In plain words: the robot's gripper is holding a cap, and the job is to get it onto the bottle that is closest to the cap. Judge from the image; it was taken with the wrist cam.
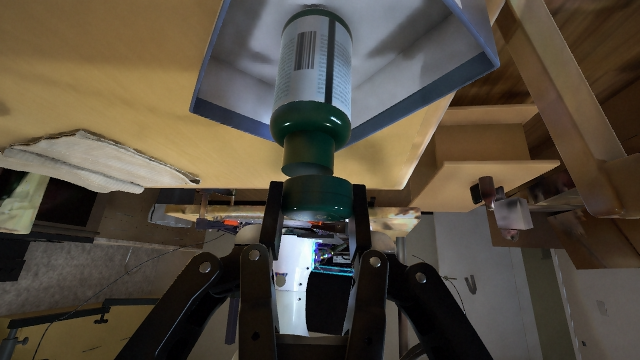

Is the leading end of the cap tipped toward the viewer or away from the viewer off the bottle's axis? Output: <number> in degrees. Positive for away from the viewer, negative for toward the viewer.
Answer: -1

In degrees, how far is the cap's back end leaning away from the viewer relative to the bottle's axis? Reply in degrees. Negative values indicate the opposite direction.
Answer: 1

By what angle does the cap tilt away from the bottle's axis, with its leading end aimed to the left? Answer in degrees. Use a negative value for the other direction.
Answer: 1

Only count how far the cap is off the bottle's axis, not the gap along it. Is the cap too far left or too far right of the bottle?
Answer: right

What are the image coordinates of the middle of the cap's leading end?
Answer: [318, 185]

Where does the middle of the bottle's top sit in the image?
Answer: [307, 172]

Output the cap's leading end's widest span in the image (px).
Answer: 70 px

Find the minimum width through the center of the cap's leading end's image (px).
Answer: 20 px

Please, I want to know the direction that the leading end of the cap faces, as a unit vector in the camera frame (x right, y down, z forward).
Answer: [0.03, -0.95, 0.31]

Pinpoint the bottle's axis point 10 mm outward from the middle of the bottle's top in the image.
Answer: [306, 188]

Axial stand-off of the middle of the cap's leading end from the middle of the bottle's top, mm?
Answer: 9 mm

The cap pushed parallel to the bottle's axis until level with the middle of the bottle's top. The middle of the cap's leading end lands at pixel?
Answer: [318, 171]
